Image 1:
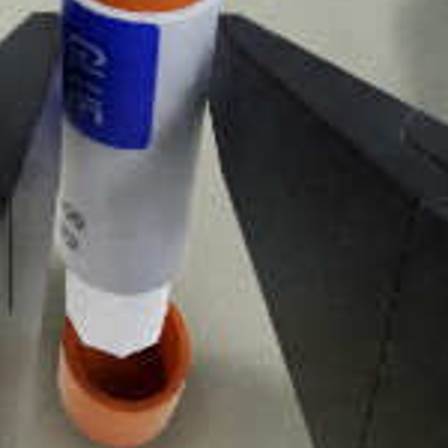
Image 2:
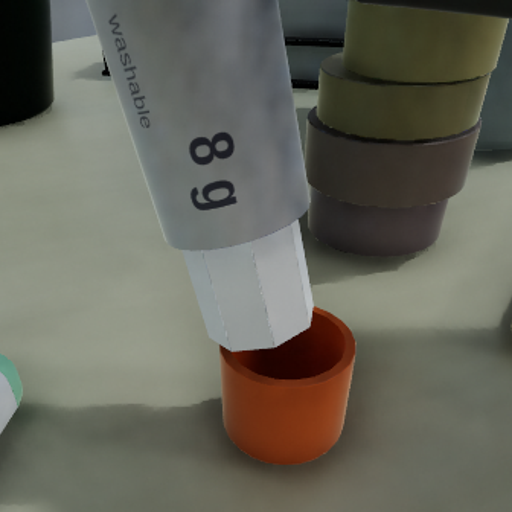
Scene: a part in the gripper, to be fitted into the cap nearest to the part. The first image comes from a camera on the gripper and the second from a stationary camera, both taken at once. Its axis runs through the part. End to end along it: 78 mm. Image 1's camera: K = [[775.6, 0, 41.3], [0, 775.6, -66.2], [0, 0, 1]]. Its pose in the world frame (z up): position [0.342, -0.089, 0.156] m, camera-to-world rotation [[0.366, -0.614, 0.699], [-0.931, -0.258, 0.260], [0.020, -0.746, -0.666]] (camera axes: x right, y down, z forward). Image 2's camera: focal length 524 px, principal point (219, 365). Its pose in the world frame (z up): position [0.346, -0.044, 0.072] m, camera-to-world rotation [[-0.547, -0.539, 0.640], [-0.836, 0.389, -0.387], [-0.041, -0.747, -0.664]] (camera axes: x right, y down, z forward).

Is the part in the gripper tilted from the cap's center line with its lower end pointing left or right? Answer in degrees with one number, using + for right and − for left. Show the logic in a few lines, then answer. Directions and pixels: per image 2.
Lower end at (261, 321)
30 mm back along its center line: (210, 116)
If it were straight, that would be at (264, 115)
The difference has a component of 55.7 px left
At about 8.26 px/mm, that's 55.7 / 8.26 = 6.7 mm
Its back end leans asin(6.7 / 30) = 13° that way, so its lower end points right
So: 13
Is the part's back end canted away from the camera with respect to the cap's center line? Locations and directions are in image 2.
Yes
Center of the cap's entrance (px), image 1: (126, 341)
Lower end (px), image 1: (116, 309)
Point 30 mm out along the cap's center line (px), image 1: (145, 257)
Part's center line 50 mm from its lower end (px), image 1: (133, 68)
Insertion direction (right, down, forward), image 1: [-0.02, 0.75, 0.67]
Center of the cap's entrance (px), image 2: (286, 340)
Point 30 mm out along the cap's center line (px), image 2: (297, 146)
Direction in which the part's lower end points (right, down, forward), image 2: [0.25, 0.80, 0.54]
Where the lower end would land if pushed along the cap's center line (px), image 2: (261, 338)
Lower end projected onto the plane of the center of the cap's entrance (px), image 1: (114, 318)
